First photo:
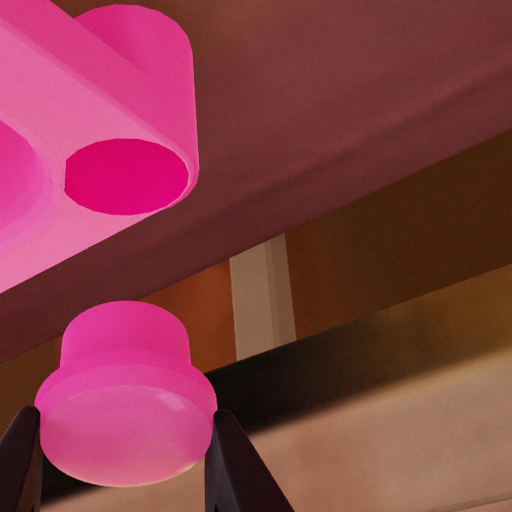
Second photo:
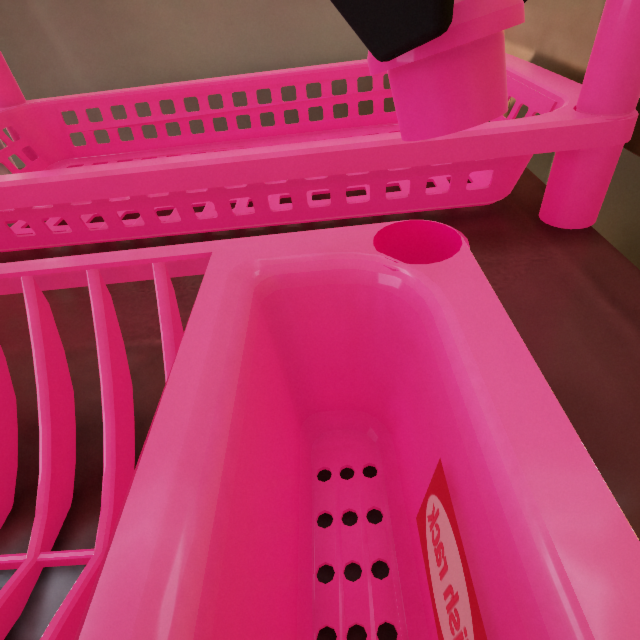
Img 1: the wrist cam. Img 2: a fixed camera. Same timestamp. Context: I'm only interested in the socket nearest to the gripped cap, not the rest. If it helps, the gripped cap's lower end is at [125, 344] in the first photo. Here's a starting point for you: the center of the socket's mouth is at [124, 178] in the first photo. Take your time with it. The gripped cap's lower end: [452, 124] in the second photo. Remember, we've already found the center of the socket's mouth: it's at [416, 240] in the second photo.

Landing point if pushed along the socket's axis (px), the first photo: [125, 200]
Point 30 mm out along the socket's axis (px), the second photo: [423, 124]
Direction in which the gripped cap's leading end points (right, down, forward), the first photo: [-0.07, -0.69, 0.72]

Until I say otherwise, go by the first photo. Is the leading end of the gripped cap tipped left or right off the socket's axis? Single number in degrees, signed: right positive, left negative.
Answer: 0

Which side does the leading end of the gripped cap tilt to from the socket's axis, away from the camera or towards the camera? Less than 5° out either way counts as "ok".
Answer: Away

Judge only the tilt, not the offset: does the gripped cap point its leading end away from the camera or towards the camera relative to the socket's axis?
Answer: Away
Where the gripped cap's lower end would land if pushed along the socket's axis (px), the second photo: [440, 247]
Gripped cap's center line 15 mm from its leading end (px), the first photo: [126, 414]
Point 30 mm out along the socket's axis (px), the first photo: [124, 322]

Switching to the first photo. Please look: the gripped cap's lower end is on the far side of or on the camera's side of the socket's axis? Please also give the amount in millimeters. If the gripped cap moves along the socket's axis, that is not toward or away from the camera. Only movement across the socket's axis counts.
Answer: 7.1 mm to the far side

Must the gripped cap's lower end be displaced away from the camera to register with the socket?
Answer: No
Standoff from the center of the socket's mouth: 30.8 mm
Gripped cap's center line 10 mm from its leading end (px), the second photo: [445, 72]

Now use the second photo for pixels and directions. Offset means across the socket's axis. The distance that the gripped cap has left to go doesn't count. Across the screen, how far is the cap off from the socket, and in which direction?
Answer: 6.3 mm to the right

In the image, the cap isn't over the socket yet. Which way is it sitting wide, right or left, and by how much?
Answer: Right, 6.3 mm
